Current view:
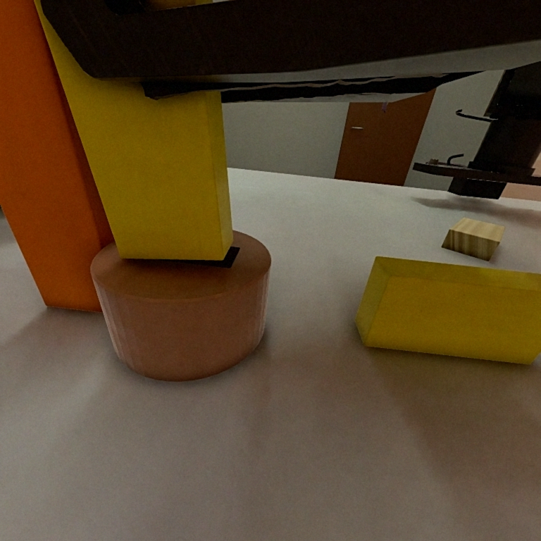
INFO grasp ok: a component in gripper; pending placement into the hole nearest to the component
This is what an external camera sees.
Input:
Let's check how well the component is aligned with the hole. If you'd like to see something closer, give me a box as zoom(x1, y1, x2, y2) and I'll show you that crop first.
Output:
zoom(60, 10, 390, 340)
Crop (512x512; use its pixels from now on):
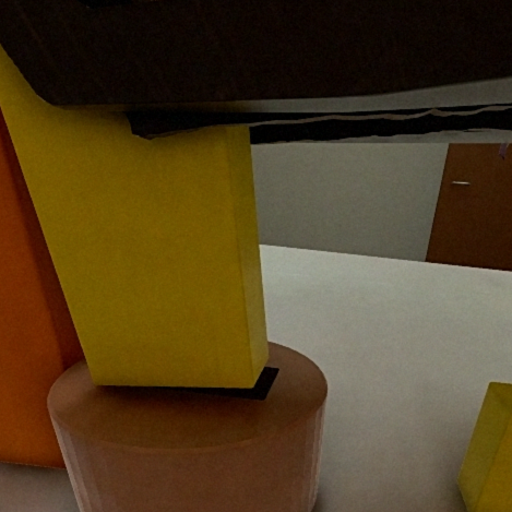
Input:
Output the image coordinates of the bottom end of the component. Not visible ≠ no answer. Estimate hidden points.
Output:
[188, 371]
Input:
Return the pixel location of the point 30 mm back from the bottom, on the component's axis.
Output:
[152, 193]
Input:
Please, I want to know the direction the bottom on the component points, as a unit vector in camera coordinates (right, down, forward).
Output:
[0.01, 0.88, 0.48]
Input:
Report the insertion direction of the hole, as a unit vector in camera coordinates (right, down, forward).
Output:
[-0.09, 0.87, 0.48]
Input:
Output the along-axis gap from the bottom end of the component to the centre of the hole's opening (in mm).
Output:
2.7 mm
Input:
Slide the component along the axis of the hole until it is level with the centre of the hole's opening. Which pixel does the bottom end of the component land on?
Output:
[189, 384]
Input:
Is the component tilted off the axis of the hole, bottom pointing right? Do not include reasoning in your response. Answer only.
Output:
yes
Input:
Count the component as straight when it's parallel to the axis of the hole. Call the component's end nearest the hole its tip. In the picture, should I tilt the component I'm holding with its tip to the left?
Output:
Yes
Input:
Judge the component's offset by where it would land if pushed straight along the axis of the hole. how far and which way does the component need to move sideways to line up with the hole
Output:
2.4 mm right
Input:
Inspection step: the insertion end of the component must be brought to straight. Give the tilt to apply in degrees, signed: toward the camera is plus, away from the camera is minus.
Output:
-2°
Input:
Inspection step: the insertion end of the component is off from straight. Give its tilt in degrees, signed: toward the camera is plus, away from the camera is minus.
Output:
2°
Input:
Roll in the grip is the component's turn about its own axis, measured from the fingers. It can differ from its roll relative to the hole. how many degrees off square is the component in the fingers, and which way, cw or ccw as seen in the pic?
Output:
6° cw
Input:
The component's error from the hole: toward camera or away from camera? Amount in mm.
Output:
Toward camera, 3.9 mm.
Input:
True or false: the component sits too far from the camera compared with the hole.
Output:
False
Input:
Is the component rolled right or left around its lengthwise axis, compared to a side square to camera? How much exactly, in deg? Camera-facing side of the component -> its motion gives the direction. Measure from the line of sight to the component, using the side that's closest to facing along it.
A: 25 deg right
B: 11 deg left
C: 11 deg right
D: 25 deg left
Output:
D
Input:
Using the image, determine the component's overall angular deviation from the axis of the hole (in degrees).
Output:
5 deg
